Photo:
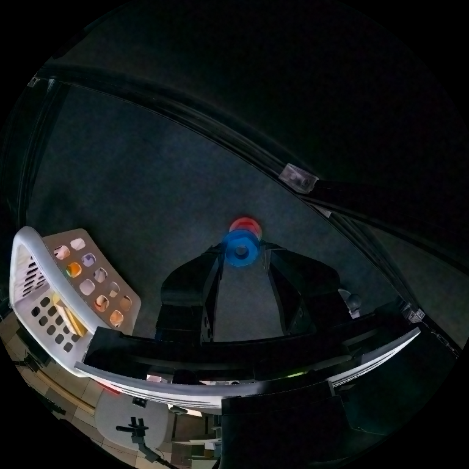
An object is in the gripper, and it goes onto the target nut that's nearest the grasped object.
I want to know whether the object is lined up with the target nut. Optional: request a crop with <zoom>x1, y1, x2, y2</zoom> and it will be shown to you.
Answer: <zoom>190, 190, 290, 290</zoom>
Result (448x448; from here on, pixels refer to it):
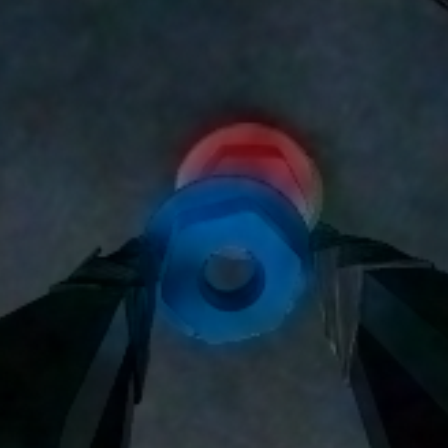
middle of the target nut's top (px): (251, 207)
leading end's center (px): (225, 258)
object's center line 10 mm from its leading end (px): (230, 274)
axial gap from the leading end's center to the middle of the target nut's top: 26 mm
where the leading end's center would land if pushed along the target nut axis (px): (216, 215)
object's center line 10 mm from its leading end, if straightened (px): (230, 278)
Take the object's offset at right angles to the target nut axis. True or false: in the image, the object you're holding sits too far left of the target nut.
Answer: True
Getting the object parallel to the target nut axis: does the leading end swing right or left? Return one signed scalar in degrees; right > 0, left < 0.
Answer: 1
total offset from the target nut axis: 8 mm
